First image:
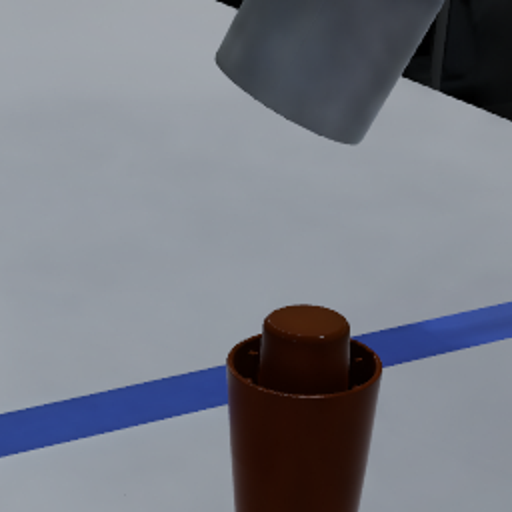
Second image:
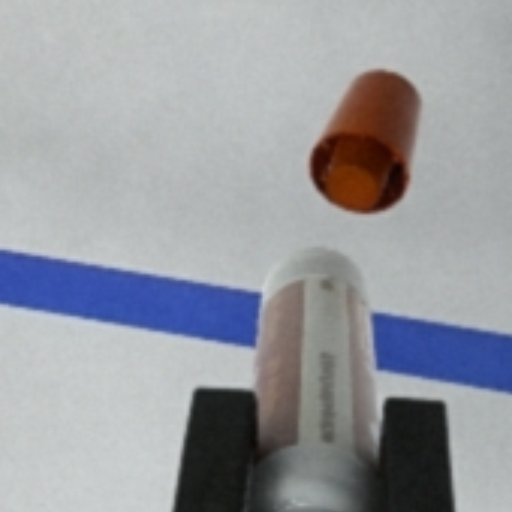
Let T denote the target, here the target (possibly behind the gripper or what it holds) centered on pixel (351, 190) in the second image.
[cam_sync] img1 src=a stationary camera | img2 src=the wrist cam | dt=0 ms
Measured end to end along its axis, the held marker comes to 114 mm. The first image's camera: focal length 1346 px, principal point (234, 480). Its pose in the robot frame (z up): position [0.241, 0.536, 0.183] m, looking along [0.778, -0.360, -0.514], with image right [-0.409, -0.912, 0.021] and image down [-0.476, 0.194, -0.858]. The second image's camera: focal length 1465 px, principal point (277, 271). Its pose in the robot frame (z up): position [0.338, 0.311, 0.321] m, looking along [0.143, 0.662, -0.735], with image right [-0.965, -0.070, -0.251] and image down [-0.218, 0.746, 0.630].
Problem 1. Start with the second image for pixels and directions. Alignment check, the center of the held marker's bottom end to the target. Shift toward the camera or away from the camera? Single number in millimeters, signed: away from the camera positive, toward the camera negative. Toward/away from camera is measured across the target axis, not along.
-3.5
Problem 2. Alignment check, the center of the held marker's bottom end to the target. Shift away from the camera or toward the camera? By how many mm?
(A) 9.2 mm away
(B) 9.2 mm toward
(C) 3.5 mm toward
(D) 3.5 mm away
C
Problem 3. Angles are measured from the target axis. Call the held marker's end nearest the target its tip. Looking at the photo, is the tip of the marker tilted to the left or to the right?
To the left.
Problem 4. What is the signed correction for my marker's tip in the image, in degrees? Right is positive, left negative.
5°
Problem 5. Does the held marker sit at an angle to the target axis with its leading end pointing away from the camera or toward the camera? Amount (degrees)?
Away, 27°
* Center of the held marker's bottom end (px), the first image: (287, 100)
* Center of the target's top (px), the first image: (306, 319)
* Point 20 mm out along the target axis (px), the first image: (315, 147)
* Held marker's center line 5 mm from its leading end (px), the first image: (311, 57)
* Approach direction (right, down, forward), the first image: [-0.02, 0.86, 0.51]
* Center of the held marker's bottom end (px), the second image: (315, 298)
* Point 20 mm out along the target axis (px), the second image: (325, 262)
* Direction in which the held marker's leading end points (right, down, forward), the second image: [0.03, -0.28, 0.96]
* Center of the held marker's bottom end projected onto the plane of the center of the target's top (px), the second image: (349, 206)
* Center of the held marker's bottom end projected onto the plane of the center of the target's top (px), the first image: (278, 323)
